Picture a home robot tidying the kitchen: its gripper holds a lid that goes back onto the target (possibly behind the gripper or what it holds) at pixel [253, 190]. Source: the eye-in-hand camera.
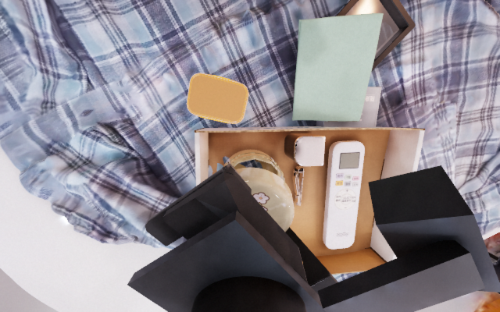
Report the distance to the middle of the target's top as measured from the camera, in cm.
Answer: 19.8 cm

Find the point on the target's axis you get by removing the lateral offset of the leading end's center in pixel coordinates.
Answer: x=255, y=197

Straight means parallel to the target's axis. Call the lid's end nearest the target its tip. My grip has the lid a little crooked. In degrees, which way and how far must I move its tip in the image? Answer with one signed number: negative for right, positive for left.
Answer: 14°

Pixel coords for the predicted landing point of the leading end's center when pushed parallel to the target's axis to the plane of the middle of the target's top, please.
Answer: x=250, y=193

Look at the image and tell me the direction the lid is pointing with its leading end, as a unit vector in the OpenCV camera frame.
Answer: [0.10, -0.45, 0.89]

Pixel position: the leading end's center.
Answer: x=252, y=201

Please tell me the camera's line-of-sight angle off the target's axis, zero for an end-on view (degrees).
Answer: 24°

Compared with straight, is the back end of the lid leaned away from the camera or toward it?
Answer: Away from the camera
